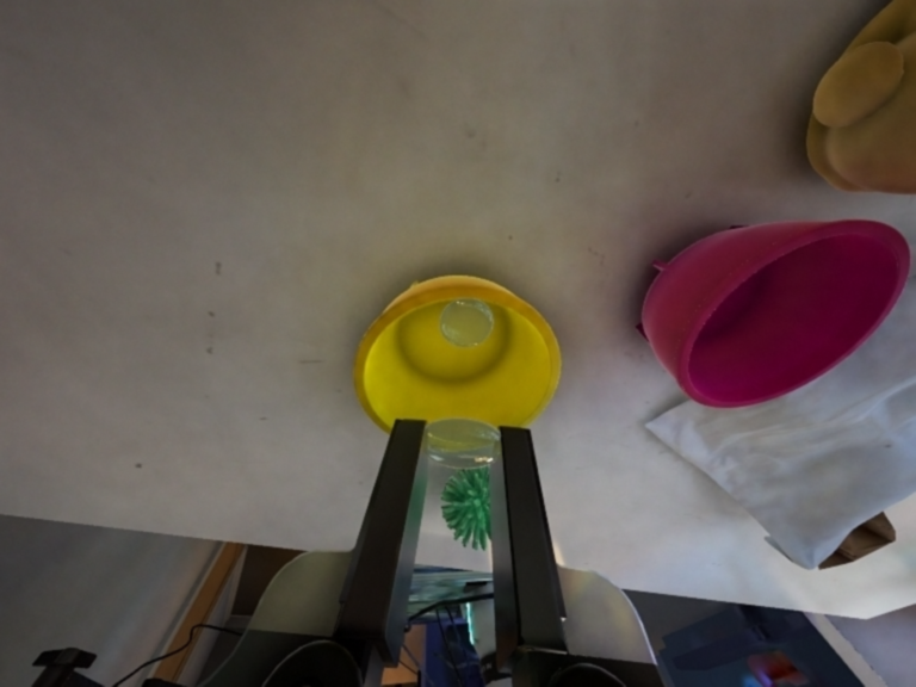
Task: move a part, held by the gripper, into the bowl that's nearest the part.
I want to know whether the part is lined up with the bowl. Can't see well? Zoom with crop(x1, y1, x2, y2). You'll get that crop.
crop(270, 140, 620, 490)
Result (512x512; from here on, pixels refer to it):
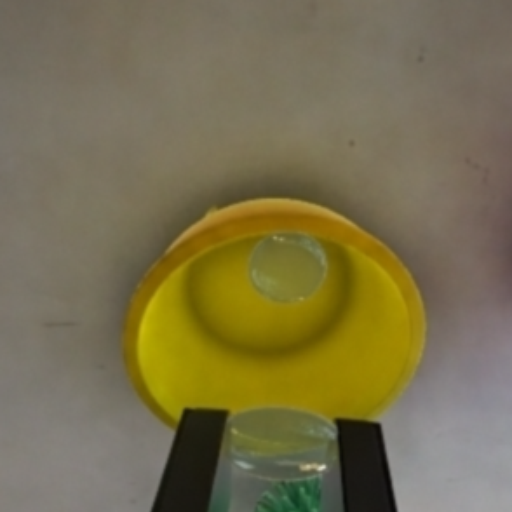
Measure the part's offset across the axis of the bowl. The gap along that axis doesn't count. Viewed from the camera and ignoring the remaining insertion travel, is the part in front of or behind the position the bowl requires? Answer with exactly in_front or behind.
behind
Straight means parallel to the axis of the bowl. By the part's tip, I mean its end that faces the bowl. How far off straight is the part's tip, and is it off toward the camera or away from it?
18.9°, toward the camera
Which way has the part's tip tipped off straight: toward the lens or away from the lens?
Toward the lens, by 18.9°.
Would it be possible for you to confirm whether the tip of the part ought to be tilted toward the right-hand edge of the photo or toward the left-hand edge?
It ought to be tilted toward the left-hand edge.
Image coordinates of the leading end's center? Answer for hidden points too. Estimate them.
(281, 426)
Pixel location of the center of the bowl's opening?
(277, 358)
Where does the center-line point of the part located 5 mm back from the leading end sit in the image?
(279, 456)
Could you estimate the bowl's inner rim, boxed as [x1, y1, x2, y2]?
[138, 232, 411, 448]
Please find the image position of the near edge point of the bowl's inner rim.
(262, 233)
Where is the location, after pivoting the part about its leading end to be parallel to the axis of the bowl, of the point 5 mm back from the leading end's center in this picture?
(284, 450)
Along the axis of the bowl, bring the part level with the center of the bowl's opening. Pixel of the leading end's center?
(274, 367)
